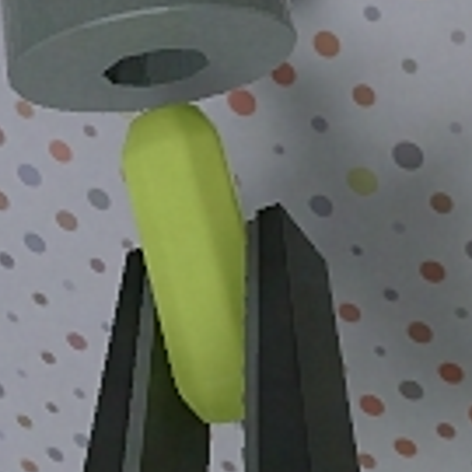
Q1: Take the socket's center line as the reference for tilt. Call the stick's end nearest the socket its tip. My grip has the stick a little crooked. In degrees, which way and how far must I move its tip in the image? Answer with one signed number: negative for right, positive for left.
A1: -6°
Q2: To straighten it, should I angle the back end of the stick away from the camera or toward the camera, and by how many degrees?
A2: Toward the camera, 3 degrees
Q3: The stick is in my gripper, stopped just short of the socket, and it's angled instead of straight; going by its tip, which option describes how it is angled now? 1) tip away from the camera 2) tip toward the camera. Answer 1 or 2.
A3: 2
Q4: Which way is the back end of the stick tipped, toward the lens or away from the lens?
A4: Away from the lens
